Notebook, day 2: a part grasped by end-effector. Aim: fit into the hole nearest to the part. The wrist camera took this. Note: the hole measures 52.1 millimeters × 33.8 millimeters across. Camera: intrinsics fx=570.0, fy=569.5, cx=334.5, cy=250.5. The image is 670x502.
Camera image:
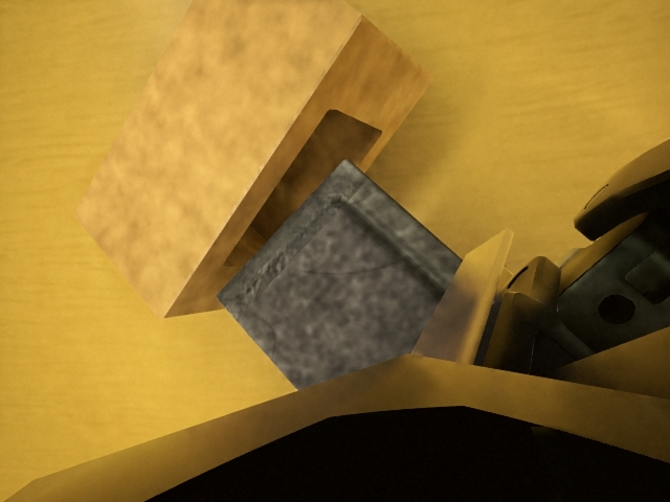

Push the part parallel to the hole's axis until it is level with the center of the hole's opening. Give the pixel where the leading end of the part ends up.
[281, 223]
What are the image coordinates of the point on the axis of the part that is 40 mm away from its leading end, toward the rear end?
[399, 340]
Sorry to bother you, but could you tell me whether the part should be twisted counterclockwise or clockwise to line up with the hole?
Counterclockwise
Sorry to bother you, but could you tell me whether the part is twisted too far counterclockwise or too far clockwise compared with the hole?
Clockwise
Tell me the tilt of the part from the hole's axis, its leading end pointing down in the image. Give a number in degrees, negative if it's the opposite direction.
0
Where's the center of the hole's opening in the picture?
[305, 196]
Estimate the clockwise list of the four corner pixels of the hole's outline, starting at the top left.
[330, 106], [383, 131], [287, 263], [220, 267]
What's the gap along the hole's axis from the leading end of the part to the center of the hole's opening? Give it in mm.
7.3 mm
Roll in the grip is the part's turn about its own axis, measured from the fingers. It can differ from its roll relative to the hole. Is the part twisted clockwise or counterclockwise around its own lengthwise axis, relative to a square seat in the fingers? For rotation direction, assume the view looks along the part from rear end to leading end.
clockwise
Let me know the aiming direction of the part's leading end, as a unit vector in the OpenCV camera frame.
[-0.67, -0.66, 0.34]
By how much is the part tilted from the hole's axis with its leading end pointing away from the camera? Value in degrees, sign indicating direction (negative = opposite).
0
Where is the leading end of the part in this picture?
[297, 239]
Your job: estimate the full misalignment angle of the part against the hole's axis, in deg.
1°
